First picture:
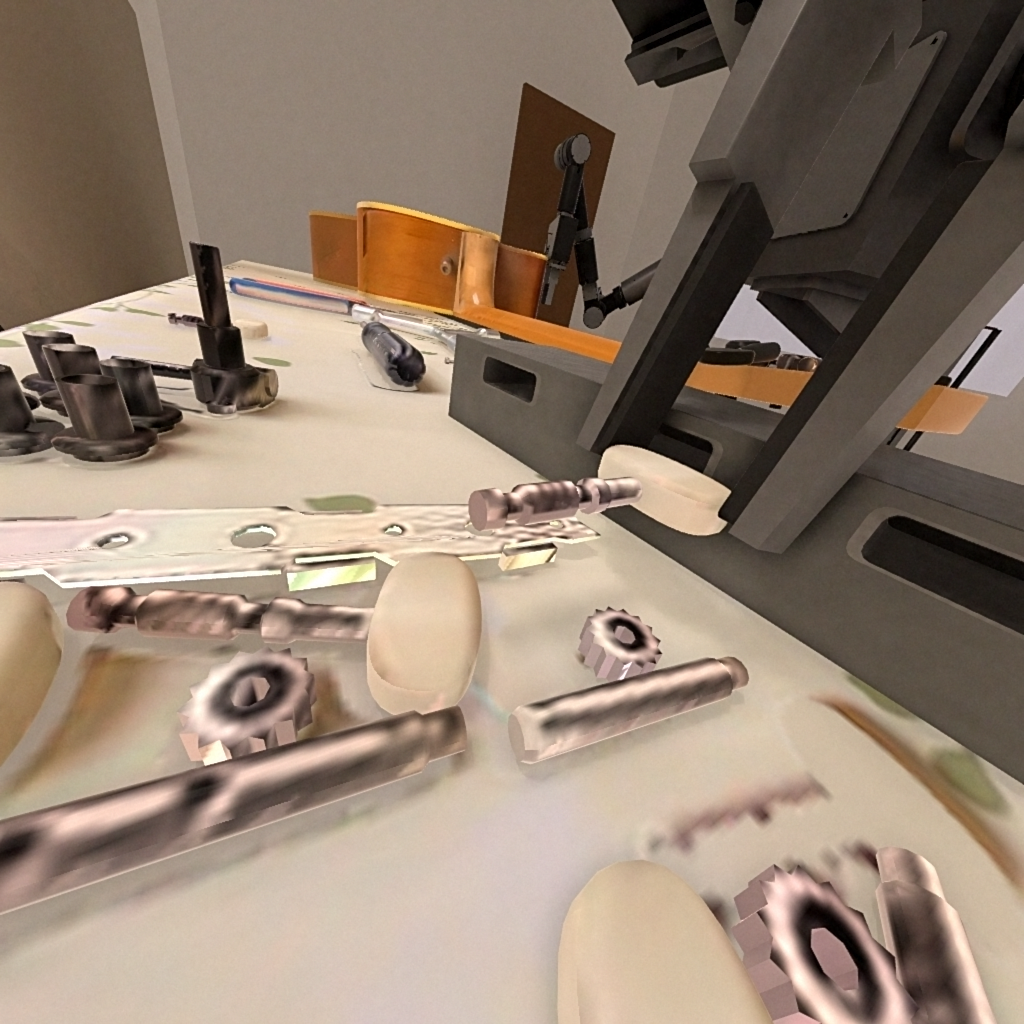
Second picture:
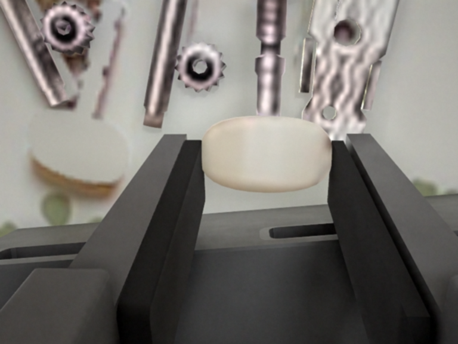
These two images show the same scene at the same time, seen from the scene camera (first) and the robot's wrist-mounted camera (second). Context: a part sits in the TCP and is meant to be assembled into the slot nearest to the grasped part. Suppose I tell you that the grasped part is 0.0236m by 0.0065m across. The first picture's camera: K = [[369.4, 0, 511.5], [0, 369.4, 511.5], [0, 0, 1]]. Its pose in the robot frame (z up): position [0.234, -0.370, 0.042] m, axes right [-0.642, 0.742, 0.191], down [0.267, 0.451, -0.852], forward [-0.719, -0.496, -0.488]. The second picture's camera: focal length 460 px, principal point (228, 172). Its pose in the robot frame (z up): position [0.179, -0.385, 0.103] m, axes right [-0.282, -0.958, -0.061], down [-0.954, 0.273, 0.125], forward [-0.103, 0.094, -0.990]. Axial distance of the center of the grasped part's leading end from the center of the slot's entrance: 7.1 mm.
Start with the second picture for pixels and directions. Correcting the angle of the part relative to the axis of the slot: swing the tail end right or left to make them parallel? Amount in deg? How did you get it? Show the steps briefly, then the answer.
Leading end at (264, 191)
30 mm back along its center line: (269, 20)
If it were straight, that would be at (250, 21)
The difference has a component of 18.7 px right
At about 5.77 px/mm, that's 18.7 / 5.77 = 3.2 mm
Its tail end leans asin(3.2 / 30) = 6° that way, so its leading end points left
Answer: left, 6°
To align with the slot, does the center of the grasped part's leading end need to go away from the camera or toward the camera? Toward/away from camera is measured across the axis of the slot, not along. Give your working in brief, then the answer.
The second picture: leading end at (264, 191), slot at (340, 227)
The first picture: leading end at (683, 482), slot at (651, 439)
Let g be the gap along the axis, d the offset away from the second picture's camera, and s the offset to the right in the second picture
s ≈ -12.8 mm
In the second picture it looks 7.1 mm out along the axis: 0.97 g + 0.25 d + 0.02 s = 7.1
In the first picture it looks 8.1 mm across the axis (down is positive): 0.85 d - 0.52 s = 8.1
Solving: g = 7.1 mm, d = 1.7 mm
Answer: toward
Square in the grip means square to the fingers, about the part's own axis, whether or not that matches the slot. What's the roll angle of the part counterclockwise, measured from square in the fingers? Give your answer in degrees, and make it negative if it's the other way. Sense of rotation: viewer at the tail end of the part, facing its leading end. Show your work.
Across its leading end, its midline runs from (217, 190) to (312, 192)
Square in the fingers, that would run from (217, 189) to (312, 192)
So it's rolled about 2° counterclockwise
Answer: 2
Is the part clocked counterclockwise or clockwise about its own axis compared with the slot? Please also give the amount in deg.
counterclockwise, 1°
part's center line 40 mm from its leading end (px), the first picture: (491, 508)
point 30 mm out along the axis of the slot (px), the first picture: (549, 450)
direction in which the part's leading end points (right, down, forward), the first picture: [0.84, -0.13, 0.53]
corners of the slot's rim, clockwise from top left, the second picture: (268, 227), (404, 217), (420, 227), (270, 239)
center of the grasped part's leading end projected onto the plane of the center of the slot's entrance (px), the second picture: (267, 229)
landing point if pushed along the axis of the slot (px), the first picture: (701, 477)
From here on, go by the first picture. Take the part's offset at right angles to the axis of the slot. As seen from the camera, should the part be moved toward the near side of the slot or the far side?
far
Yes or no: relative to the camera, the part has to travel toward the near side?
No
